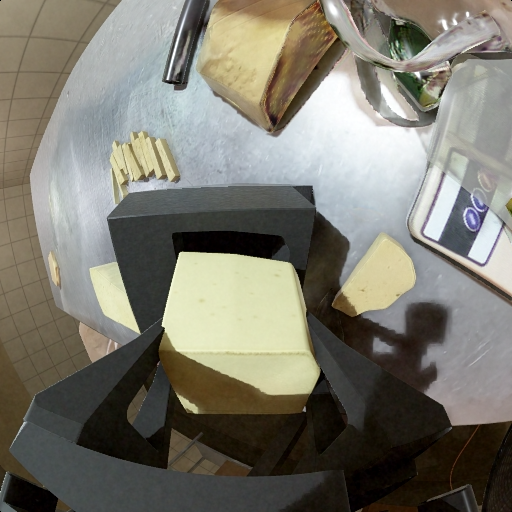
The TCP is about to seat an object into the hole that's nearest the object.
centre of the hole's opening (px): (234, 270)
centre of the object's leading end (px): (240, 291)
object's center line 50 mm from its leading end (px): (237, 368)
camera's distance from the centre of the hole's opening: 13.9 cm
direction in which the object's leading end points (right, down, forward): [-0.02, -0.50, 0.87]
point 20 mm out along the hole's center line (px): (238, 293)
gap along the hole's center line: 9.5 mm
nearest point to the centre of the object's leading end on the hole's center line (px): (236, 280)
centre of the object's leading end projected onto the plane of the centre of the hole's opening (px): (238, 281)

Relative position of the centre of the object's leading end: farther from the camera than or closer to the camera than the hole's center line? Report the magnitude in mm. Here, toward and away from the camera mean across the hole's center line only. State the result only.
farther, 8.1 mm

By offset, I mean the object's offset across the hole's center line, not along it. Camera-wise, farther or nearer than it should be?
Farther

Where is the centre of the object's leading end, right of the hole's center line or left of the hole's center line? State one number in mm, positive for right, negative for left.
+1.2

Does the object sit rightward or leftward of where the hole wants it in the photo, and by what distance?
Rightward, 1.2 mm

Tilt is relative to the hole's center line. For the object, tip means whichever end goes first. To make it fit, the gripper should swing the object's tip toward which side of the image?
Left

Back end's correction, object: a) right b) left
a

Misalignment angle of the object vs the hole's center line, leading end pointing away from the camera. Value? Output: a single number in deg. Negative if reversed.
+2
